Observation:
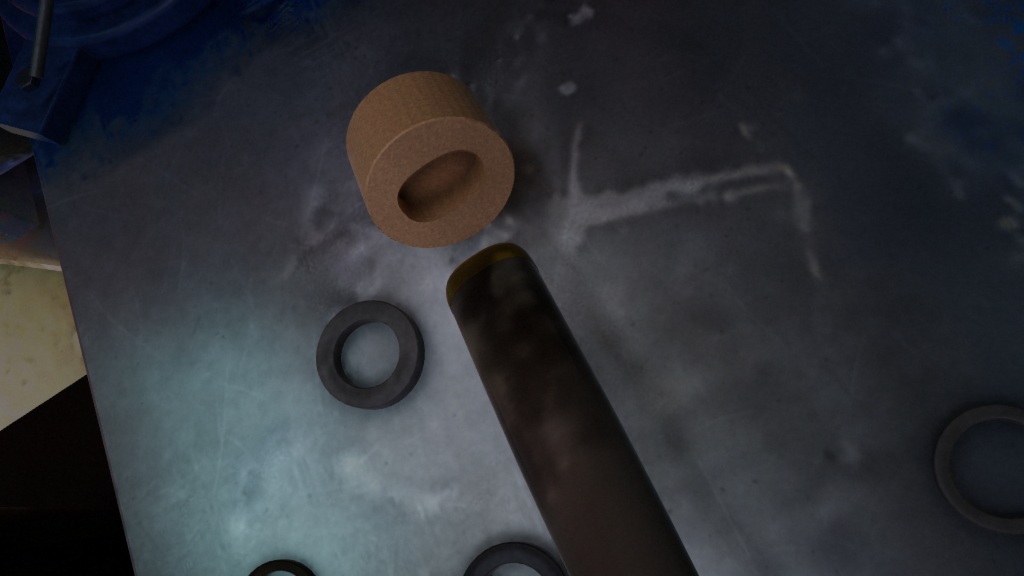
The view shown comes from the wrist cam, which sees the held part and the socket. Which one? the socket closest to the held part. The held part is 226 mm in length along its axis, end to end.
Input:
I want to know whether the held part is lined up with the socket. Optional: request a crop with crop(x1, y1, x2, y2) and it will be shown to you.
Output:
crop(150, 16, 710, 576)
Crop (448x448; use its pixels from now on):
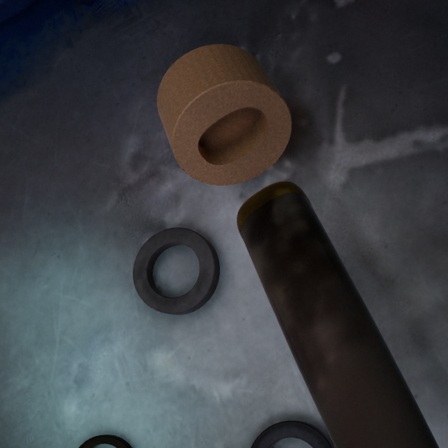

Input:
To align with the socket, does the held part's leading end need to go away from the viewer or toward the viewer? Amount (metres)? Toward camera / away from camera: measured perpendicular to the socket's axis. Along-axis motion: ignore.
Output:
0.0150 m toward

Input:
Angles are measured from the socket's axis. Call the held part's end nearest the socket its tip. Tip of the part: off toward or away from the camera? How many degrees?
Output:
Away, 5°

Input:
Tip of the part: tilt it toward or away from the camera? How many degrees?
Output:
Toward, 5°
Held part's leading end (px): (268, 205)
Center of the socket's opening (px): (234, 136)
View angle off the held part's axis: 39 degrees
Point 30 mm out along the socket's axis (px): (255, 179)
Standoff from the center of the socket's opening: 0.0310 m
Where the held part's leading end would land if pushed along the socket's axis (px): (246, 161)
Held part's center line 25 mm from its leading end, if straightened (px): (289, 246)
